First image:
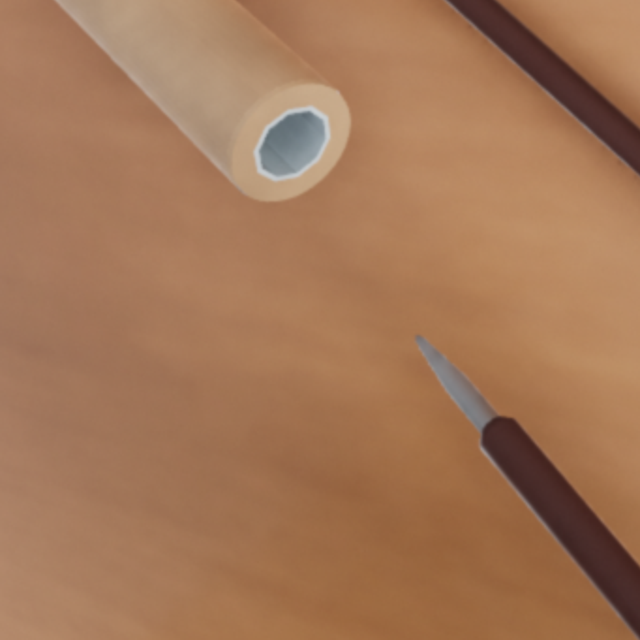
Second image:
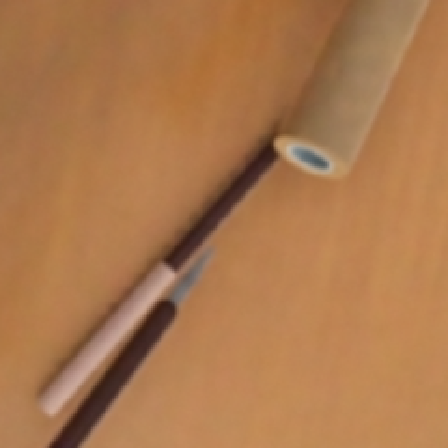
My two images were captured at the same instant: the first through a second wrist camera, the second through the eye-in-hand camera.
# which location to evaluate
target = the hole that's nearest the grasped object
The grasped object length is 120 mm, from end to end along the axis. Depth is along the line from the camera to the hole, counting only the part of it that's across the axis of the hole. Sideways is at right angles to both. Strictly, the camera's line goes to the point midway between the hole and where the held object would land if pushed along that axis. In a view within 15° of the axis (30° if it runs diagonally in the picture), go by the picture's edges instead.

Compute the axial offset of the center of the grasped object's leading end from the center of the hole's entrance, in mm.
21 mm

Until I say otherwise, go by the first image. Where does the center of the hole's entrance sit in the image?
(293, 144)

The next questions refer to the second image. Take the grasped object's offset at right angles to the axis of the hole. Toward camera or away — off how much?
2 mm toward the camera.

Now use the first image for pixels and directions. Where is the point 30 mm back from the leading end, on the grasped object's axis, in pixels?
(636, 598)

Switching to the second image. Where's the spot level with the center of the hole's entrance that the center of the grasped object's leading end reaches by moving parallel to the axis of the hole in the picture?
(270, 133)

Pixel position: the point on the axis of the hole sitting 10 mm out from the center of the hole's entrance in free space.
(284, 211)

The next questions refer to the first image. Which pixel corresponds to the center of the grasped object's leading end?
(415, 335)

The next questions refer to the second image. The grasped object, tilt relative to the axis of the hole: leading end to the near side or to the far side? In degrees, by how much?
far side, 1°

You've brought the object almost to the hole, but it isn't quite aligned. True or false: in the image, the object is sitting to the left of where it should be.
True

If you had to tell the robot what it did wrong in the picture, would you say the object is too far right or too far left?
I'd say it's too far left.

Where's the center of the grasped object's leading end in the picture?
(214, 245)

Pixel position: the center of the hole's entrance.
(310, 158)

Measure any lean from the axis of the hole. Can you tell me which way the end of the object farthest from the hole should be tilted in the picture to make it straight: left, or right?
Right

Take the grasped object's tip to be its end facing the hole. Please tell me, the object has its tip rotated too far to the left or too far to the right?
Too far to the right.

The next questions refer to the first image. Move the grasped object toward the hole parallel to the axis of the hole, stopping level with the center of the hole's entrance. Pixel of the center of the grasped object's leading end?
(290, 209)

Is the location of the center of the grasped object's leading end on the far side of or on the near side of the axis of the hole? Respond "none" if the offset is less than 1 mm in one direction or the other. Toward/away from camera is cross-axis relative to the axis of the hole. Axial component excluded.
far side

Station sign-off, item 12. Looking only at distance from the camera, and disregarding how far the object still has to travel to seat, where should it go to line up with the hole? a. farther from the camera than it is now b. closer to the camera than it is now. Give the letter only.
b

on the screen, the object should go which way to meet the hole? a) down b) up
b
